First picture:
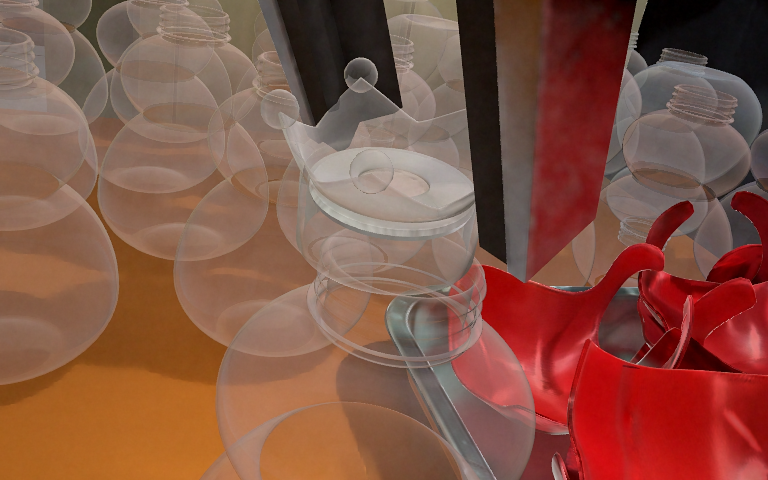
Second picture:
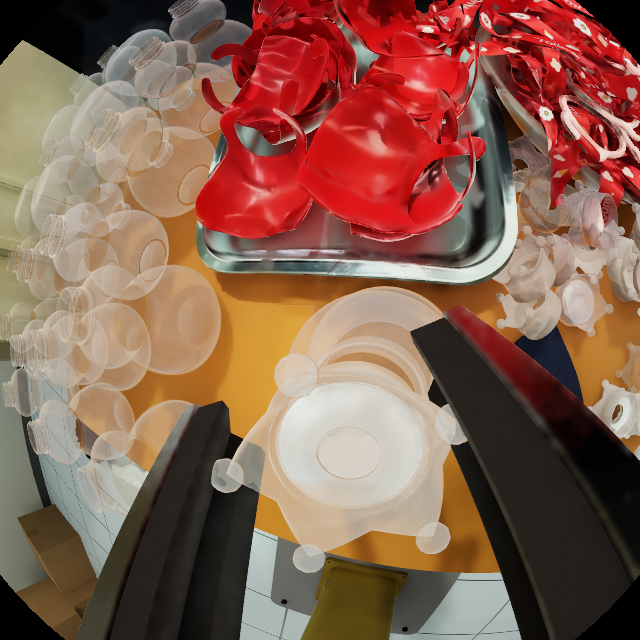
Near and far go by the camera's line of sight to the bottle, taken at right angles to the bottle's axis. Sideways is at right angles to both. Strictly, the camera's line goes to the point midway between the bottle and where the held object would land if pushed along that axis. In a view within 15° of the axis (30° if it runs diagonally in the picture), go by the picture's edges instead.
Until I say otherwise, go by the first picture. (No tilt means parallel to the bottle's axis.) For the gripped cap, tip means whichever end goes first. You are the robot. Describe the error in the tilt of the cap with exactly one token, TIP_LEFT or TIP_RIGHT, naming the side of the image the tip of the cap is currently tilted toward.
TIP_RIGHT

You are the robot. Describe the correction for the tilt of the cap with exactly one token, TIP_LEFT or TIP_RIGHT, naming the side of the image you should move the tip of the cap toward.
TIP_LEFT

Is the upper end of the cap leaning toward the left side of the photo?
Yes

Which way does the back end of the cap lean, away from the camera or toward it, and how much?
Toward the camera, 8 degrees.

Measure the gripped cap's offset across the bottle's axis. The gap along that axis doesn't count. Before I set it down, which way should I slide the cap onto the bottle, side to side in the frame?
Right

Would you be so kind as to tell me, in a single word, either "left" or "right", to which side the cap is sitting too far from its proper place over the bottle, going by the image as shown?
left

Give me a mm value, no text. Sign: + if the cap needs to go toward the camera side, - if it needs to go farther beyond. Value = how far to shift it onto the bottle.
-1.2

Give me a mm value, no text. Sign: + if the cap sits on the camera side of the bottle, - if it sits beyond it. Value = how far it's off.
1.2
